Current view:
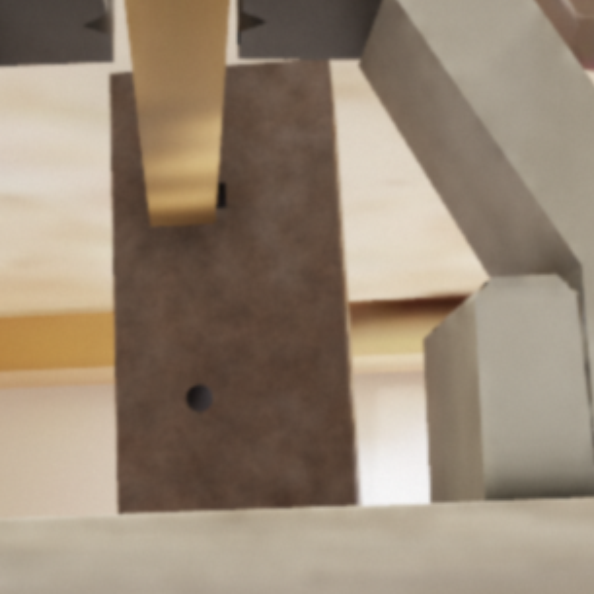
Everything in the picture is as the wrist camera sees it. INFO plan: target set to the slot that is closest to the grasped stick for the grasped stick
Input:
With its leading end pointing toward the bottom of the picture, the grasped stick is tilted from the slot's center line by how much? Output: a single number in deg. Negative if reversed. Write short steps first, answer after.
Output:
Leading end at (182, 214)
50 mm back along its center line: (180, 123)
If it were straight, that would be at (131, 119)
The difference has a component of 4.5 px toward the bottom of the picture
At about 8.64 px/mm, that's 4.5 / 8.64 = 0.5 mm
Its back end leans asin(0.5 / 50) = 1° that way, so its leading end points toward the top of the picture
Answer: -1
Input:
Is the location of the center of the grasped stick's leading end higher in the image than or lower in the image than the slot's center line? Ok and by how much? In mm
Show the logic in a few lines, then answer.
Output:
Leading end at (182, 214), slot at (192, 197)
Gap along the axis ≈ 8.4 mm
Pushed straight in, it lands at (189, 227)
Its miss has a component of 29.9 px toward the bottom of the picture
Scale that way ≈ 6.81 px/mm
Offset = 29.9 / 6.81 = 4.4 mm
Answer: Lower, 4.4 mm
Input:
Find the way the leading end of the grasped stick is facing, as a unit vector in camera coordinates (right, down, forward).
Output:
[-0.06, 0.33, 0.94]
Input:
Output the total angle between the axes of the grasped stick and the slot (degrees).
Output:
6°
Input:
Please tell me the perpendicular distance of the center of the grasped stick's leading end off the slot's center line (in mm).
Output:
4.4 mm
